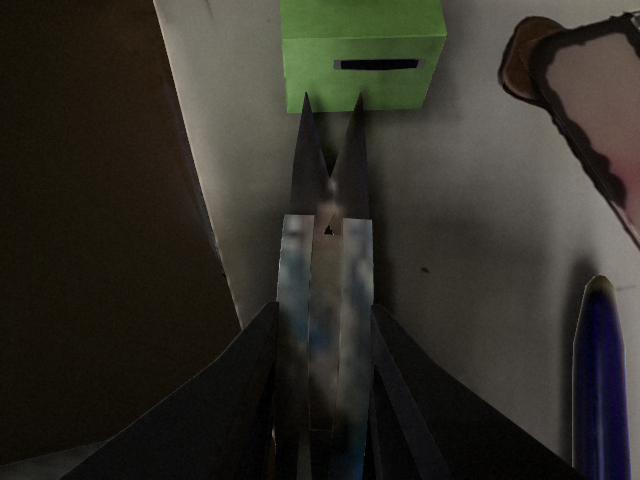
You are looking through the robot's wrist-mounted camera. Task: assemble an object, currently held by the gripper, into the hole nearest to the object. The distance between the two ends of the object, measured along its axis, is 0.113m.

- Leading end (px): [333, 91]
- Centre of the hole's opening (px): [379, 65]
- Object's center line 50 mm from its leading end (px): [328, 253]
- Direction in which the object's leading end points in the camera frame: [0.04, -0.96, 0.28]
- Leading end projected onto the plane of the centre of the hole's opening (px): [331, 68]
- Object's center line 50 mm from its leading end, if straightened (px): [348, 247]

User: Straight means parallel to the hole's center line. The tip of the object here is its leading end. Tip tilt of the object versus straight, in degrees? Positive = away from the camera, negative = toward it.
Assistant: -5.3°

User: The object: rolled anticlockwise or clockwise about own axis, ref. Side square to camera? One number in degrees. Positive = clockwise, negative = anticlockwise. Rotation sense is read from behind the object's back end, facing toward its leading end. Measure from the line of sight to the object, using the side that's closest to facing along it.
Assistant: 1.2

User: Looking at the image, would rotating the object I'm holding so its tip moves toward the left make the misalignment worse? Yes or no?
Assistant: No

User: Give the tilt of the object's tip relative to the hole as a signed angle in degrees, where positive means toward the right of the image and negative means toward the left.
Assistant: +6.6°
